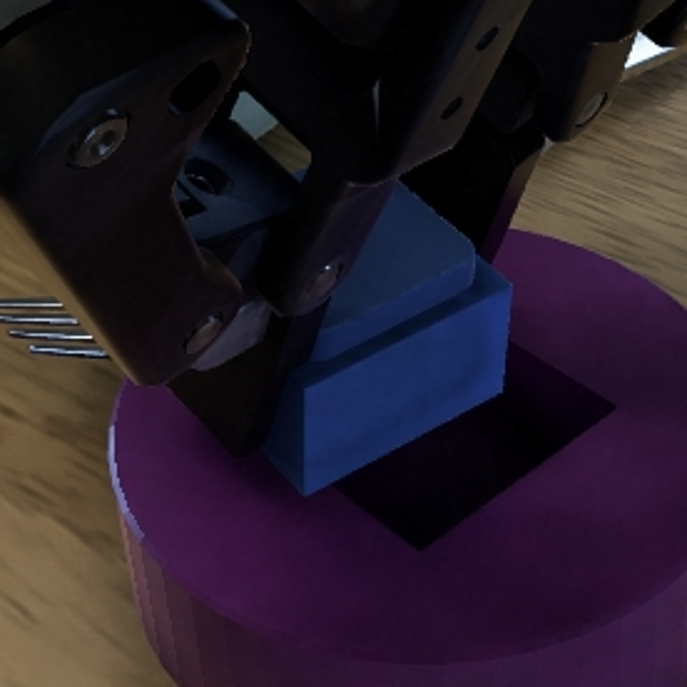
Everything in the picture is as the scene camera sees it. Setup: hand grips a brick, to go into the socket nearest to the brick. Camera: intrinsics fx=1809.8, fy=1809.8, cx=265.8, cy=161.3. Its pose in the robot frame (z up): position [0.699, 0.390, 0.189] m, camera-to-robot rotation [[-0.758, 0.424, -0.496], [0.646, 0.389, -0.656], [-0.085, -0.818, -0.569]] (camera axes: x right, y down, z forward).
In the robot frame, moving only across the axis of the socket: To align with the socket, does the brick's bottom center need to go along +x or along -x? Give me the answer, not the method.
-x
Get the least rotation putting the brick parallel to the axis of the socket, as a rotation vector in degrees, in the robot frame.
[6, 1, 0]
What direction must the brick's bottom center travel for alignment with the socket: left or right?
right
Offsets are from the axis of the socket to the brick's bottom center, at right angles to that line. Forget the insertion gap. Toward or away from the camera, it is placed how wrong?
Too far away from the camera
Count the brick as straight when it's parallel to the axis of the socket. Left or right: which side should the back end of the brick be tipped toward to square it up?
Left
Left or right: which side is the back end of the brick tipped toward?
Right
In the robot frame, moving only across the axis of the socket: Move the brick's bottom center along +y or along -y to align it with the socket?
+y
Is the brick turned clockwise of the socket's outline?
Yes.
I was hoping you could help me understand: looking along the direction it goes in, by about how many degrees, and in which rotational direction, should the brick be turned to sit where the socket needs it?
6° counterclockwise
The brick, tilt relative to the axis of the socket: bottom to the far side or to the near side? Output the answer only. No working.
far side
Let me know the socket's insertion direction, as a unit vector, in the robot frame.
[0.00, 0.00, -1.00]
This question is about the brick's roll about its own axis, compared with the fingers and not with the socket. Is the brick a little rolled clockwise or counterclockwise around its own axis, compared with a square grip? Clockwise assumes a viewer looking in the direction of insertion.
clockwise
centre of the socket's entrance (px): (422, 408)
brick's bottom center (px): (332, 370)
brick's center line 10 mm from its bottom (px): (333, 315)
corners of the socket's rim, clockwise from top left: (231, 409), (423, 286), (618, 407), (421, 553)
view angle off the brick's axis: 45 degrees
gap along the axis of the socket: 4.4 mm
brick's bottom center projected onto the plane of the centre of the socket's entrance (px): (335, 394)
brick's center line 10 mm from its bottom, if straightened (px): (327, 312)
